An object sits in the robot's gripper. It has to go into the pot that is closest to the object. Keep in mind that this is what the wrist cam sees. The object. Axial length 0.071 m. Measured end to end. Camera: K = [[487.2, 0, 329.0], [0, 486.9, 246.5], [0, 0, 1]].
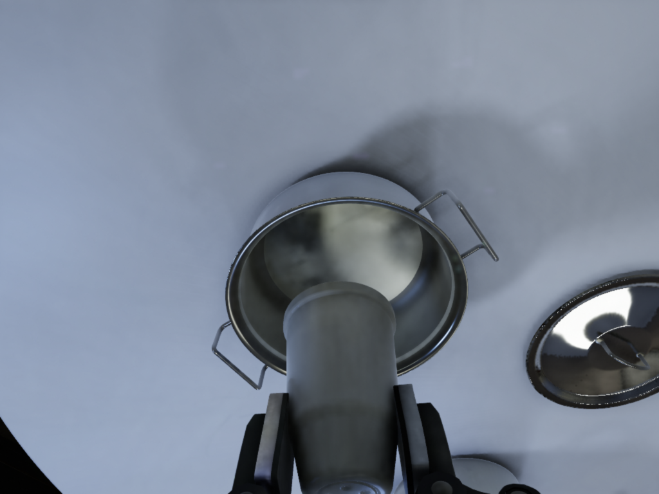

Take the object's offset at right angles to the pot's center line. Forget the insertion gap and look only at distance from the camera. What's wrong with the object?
Too far from the camera.
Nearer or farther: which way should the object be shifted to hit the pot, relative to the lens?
Nearer
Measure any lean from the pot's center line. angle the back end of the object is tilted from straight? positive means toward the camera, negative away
-6°
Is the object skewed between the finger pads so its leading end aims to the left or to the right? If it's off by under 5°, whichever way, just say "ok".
ok
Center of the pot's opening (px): (346, 304)
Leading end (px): (339, 320)
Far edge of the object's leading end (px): (341, 355)
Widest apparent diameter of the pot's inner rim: 232 px
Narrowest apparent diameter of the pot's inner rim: 180 px
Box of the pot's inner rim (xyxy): [231, 203, 462, 383]
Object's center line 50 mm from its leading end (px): (344, 431)
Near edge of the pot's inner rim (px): (341, 202)
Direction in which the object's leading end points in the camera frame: [-0.02, -0.62, 0.78]
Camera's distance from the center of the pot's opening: 20.3 cm
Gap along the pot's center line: 3.5 mm
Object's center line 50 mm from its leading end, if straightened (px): (344, 422)
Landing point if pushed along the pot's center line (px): (338, 314)
